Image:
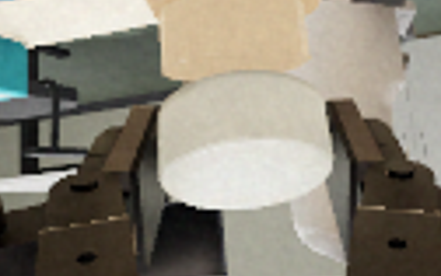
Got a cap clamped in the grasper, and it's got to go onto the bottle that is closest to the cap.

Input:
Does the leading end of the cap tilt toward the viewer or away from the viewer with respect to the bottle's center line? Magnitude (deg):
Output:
20° away
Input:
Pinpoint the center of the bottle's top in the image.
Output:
[236, 67]
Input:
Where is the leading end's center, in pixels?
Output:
[241, 112]
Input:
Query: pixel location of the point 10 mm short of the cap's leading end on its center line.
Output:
[245, 151]
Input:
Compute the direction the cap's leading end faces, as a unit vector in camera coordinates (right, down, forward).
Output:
[-0.12, -0.83, 0.55]
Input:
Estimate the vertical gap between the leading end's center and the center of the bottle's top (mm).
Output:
9.0
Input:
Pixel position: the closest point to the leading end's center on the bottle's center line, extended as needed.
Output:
[240, 107]
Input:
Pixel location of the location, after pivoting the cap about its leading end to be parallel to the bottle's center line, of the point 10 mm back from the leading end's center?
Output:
[245, 155]
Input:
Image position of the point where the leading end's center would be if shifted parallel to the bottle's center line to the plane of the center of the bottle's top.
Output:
[238, 75]
